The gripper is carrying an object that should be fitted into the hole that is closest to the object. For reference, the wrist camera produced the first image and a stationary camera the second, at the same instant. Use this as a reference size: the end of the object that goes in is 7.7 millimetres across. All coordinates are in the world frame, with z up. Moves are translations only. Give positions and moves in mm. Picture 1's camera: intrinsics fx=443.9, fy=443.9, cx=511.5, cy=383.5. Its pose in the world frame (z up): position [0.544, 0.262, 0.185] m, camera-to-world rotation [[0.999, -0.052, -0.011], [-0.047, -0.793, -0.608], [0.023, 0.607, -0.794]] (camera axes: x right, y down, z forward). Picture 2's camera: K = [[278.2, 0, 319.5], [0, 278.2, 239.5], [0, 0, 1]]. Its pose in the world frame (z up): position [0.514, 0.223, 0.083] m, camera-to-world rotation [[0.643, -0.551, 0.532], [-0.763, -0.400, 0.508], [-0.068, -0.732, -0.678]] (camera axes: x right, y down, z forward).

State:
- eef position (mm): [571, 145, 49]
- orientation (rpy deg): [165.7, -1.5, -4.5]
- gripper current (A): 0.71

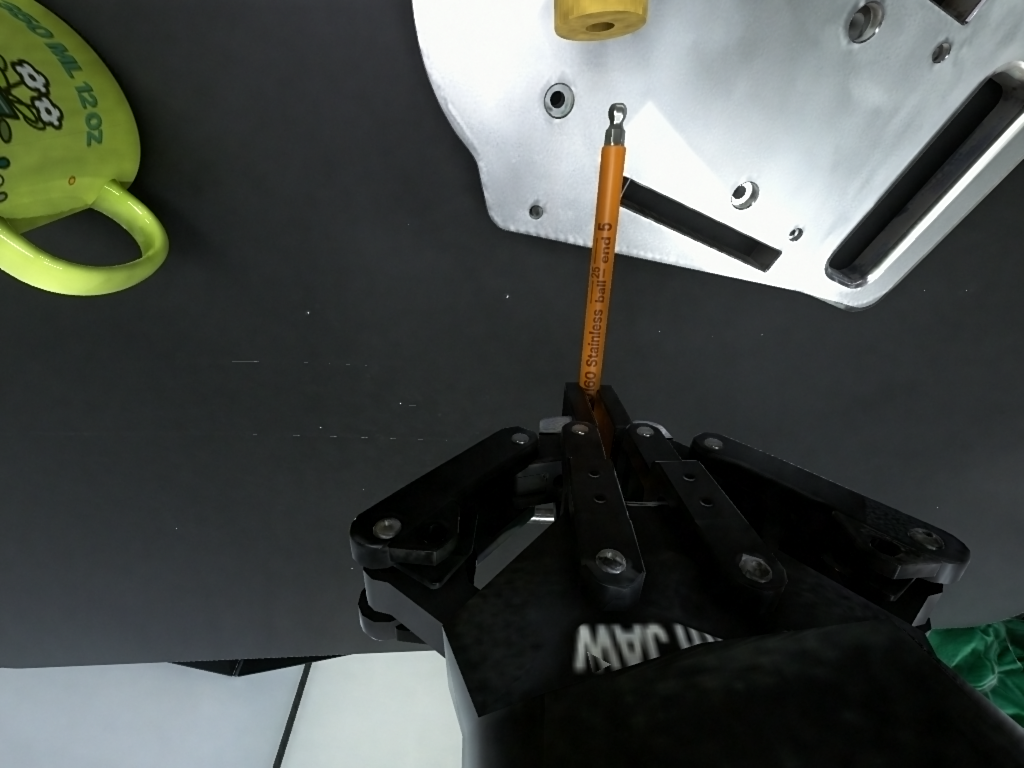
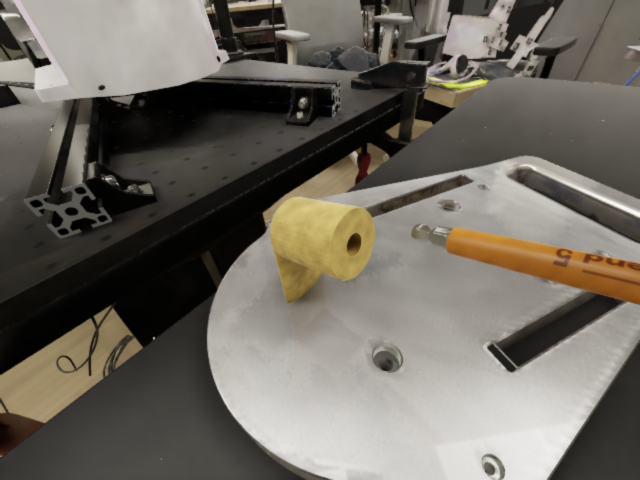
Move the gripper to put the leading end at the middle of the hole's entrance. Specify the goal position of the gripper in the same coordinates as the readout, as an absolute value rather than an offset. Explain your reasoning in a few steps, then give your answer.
Now at [571, 145, 49]
Move by [-5, 19, -13]
x: 571 - 5 = 566
y: 145 + 19 = 164
z: 49 - 13 = 36
Final answer: [566, 164, 36]
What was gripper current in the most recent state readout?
0.71 A
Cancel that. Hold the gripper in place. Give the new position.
[571, 145, 49]
